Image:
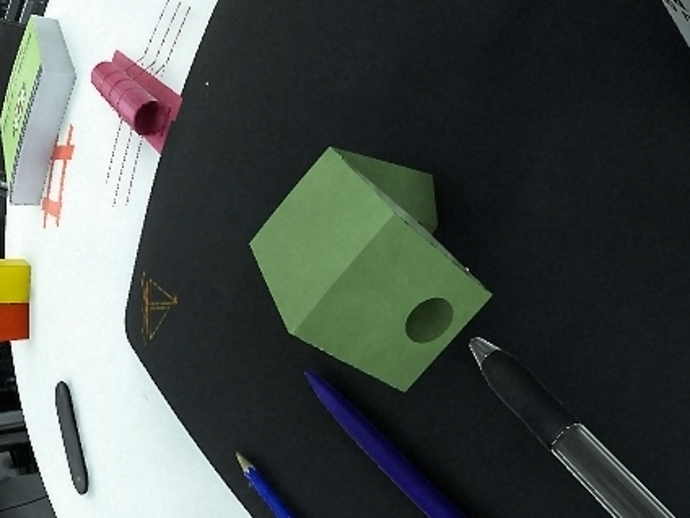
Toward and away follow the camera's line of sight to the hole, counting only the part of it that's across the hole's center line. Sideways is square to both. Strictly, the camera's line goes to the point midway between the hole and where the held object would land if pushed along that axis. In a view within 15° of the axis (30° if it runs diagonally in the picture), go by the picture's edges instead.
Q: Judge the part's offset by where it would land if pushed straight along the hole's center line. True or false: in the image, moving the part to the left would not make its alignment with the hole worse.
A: True
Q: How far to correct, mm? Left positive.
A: 6 mm
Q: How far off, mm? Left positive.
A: -6 mm
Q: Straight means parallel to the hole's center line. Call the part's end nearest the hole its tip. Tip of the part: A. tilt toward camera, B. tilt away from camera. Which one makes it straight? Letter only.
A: B
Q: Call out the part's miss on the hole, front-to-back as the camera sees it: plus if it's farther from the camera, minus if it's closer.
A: +4 mm
